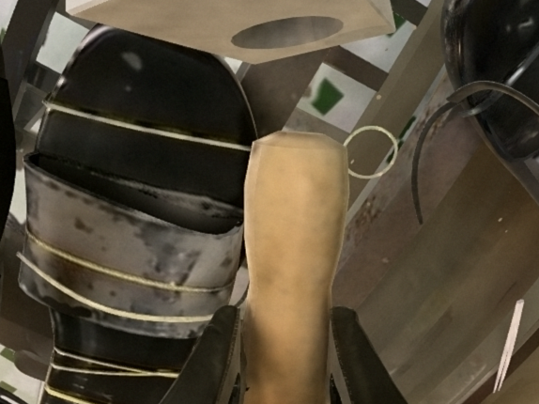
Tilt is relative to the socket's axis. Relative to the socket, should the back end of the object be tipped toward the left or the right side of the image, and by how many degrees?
Toward the right side, 12 degrees

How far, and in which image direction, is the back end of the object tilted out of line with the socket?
12° to the left

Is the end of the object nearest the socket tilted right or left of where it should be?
right

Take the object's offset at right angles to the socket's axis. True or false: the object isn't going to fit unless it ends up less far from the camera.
True

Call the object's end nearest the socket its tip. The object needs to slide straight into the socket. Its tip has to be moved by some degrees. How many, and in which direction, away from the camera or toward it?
5 degrees, away from the camera.

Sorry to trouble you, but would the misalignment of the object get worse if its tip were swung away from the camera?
No

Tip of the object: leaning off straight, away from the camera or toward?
Toward
